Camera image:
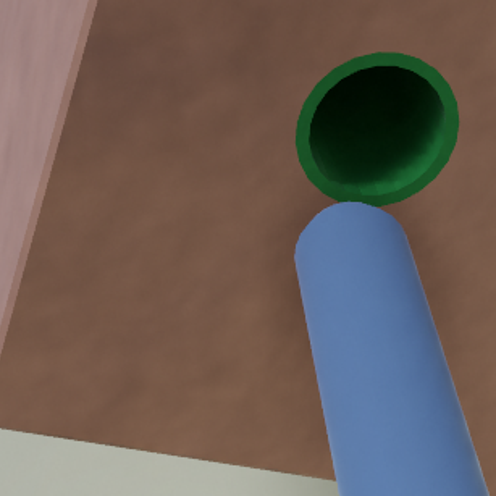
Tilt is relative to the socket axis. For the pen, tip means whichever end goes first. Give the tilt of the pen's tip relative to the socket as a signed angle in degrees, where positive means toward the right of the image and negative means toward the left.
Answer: +5°
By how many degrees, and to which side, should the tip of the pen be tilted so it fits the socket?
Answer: 5° to the left
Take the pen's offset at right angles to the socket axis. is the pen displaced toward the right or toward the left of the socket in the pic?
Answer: toward the left
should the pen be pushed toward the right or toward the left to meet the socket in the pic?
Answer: toward the right
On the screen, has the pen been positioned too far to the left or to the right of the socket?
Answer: It has been positioned too far to the left.
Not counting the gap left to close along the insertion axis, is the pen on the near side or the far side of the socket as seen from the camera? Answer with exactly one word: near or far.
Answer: near
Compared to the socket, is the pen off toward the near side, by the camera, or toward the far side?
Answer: Toward the near side, 4.6 mm.
